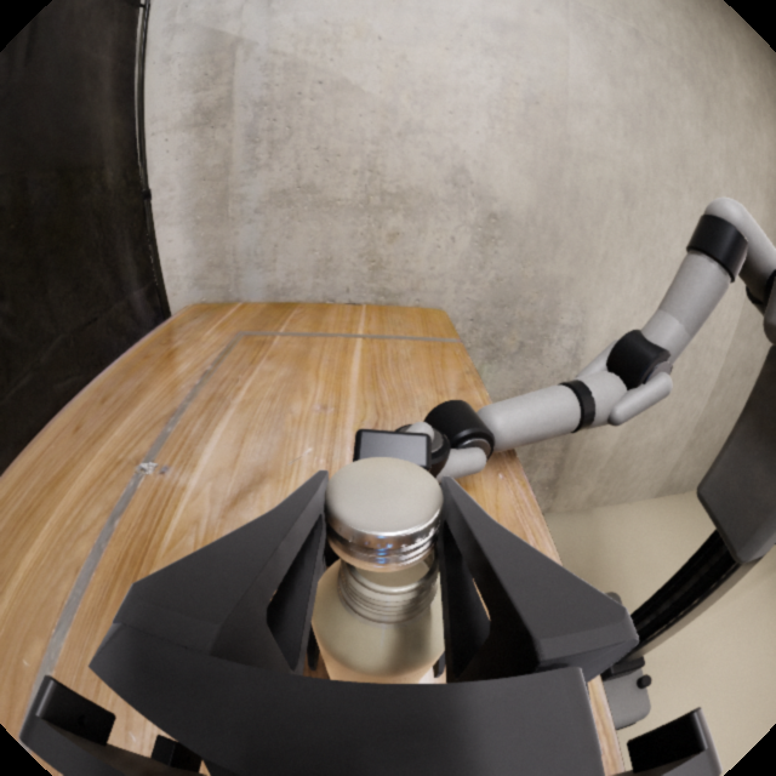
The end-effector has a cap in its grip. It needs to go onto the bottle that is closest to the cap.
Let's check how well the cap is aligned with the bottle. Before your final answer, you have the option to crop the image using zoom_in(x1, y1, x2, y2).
zoom_in(290, 420, 490, 620)
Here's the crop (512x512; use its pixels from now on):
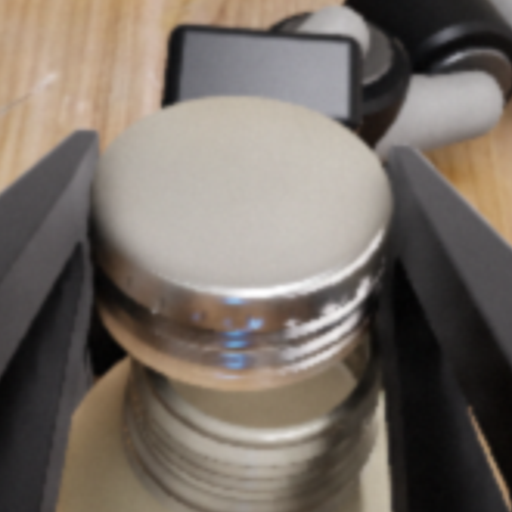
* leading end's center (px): (236, 274)
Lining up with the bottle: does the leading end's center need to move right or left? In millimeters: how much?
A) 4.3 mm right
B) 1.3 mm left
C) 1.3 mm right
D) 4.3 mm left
A
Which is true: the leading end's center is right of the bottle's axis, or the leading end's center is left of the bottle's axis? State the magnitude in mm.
left, 4.3 mm
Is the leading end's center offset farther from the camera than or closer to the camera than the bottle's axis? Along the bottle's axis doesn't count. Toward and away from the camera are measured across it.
farther
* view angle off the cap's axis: 42°
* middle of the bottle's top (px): (262, 332)
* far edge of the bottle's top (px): (271, 238)
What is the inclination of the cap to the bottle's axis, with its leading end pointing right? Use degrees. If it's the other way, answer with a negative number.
+1
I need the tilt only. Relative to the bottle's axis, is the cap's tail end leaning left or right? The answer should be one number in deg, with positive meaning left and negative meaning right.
+1
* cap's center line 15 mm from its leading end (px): (241, 193)
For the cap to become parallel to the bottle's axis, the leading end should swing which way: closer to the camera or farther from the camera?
farther
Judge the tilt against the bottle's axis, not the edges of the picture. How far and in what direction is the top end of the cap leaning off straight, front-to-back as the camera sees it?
5° away from the camera
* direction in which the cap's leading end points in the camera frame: [-0.05, 0.90, 0.43]
